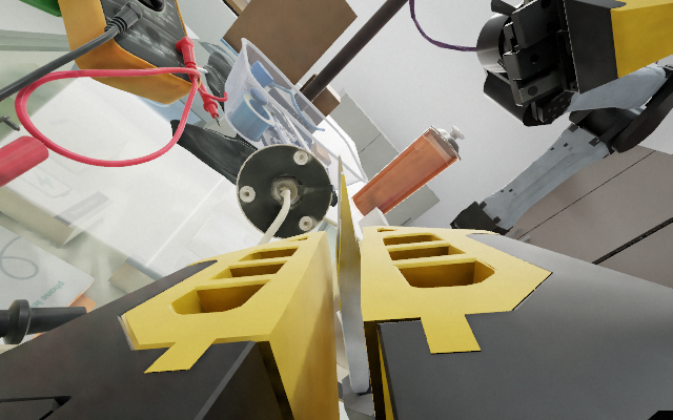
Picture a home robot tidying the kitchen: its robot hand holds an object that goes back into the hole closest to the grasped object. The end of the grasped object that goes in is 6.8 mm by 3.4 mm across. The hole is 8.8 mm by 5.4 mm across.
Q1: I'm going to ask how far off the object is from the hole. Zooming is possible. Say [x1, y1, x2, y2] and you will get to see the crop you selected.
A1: [290, 310, 400, 420]
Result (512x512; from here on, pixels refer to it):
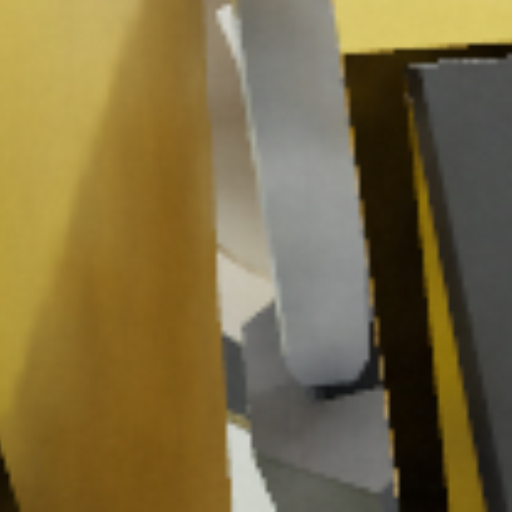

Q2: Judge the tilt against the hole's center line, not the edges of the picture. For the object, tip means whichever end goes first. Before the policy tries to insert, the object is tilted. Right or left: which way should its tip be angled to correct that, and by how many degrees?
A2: Right, 9 degrees

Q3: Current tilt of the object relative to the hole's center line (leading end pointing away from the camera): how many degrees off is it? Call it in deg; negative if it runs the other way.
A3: 7

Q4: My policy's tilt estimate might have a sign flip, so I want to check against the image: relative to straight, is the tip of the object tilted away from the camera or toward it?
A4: The tip is tilted away from the camera.

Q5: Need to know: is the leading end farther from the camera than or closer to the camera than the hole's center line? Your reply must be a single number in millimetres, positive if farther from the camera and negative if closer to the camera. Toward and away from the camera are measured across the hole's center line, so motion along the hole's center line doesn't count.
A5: -1.0

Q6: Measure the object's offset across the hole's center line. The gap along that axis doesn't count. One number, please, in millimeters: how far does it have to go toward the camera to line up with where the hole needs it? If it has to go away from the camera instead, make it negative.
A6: -1.0 mm

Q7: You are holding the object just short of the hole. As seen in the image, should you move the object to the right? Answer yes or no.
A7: Yes

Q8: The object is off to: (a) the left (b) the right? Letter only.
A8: a
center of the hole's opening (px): (356, 358)
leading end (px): (326, 365)
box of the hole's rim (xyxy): [297, 313, 418, 405]
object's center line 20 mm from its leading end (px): (311, 201)
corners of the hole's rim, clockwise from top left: (297, 339), (404, 313), (418, 378), (306, 405)
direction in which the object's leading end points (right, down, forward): [0.09, 0.87, 0.48]
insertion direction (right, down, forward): [0.27, 0.88, 0.39]
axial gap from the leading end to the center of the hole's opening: 2.0 mm
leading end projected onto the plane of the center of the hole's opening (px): (333, 382)
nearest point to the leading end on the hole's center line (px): (350, 341)
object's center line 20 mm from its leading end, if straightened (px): (259, 186)
